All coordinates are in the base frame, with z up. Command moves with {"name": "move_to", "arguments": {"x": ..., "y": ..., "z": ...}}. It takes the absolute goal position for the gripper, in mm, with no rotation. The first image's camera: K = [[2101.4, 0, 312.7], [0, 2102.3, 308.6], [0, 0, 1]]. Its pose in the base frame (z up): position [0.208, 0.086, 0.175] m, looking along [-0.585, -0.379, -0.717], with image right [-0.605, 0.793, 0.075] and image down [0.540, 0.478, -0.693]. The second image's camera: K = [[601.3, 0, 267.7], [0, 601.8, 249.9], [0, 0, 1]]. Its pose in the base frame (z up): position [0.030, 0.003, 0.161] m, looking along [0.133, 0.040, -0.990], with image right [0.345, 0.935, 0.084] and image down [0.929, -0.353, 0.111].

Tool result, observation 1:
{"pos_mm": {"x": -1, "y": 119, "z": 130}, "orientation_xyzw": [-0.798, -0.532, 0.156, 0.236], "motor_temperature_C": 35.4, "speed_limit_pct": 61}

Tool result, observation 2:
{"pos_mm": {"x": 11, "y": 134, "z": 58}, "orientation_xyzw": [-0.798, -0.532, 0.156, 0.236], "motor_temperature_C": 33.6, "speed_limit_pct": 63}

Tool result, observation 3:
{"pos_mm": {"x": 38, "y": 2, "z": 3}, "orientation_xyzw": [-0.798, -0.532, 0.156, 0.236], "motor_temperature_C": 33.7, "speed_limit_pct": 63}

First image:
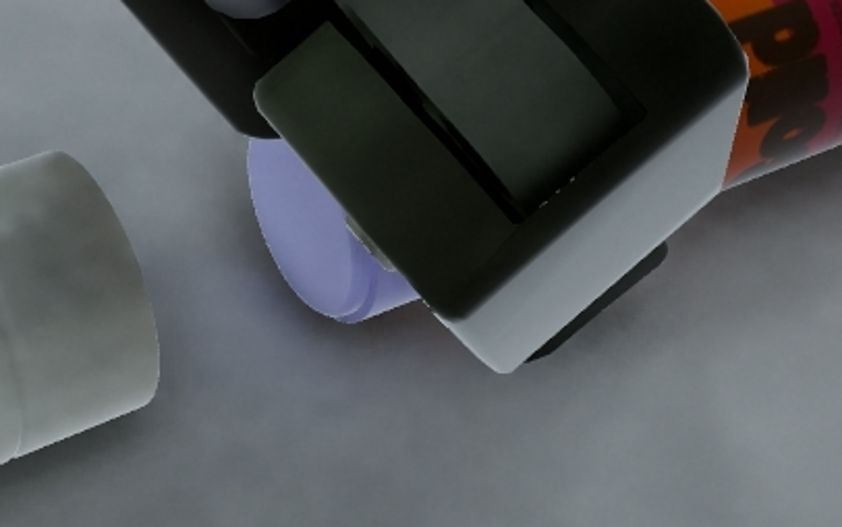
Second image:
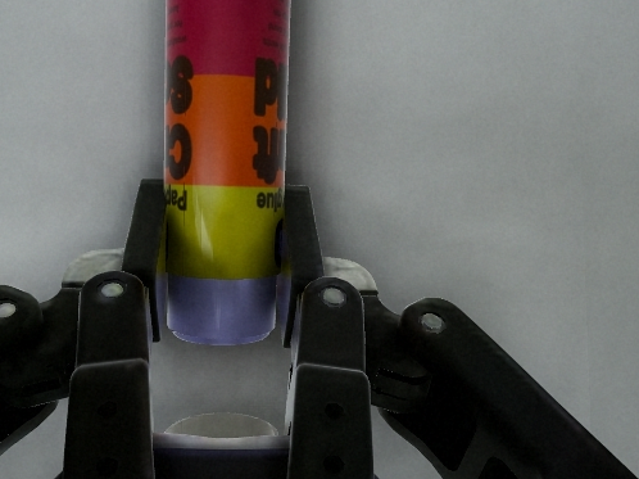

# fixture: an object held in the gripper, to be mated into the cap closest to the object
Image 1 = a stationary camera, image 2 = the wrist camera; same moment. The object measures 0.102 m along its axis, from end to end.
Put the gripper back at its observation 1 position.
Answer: {"name": "move_to", "arguments": {"x": -1, "y": 119, "z": 130}}

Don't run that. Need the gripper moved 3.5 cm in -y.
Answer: {"name": "move_to", "arguments": {"x": 38, "y": -33, "z": 3}}
